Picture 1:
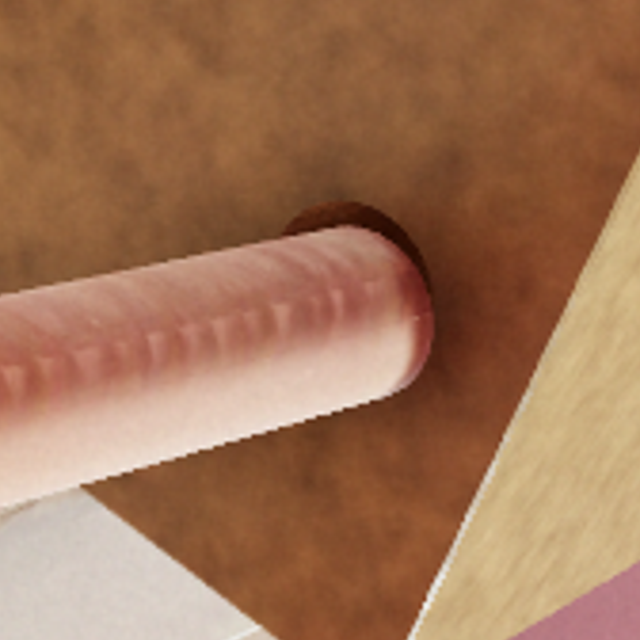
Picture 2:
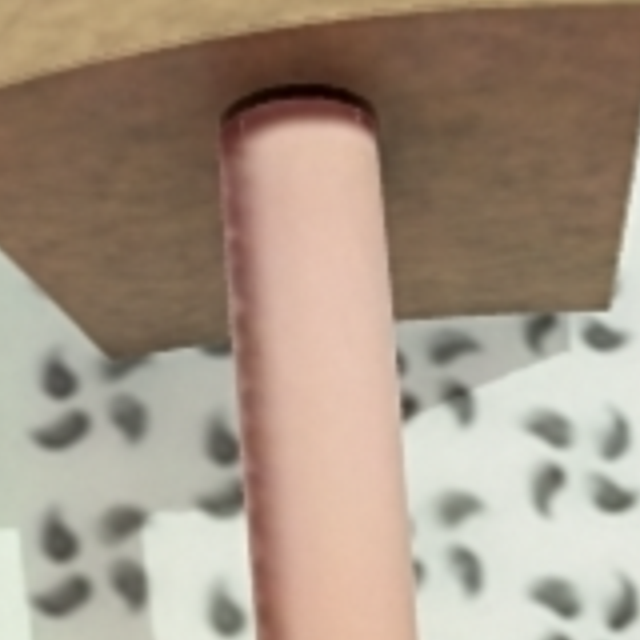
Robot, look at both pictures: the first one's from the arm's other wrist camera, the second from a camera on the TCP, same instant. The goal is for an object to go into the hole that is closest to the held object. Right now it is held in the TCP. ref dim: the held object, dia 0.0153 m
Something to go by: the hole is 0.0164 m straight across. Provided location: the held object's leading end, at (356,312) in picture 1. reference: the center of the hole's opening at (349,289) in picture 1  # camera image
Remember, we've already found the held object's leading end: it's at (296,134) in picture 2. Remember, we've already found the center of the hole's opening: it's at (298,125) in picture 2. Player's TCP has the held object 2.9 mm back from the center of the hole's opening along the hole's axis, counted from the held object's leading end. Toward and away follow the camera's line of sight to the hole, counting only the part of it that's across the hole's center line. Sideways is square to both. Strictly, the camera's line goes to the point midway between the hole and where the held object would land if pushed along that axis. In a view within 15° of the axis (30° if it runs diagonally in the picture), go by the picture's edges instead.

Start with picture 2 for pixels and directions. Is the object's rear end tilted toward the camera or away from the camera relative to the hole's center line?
Away

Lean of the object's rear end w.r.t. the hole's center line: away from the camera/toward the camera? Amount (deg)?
Away, 4.5 degrees

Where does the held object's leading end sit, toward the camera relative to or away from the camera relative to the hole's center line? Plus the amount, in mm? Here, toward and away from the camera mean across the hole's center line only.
Toward, 2.6 mm

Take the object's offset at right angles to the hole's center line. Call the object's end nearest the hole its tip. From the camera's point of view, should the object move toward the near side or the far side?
Toward the far side.
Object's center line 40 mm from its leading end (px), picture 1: (69,382)
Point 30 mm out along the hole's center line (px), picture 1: (167,352)
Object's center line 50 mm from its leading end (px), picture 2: (332,589)
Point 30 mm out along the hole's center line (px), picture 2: (312,369)
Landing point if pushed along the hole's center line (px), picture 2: (295,113)
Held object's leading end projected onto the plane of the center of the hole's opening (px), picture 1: (372,306)
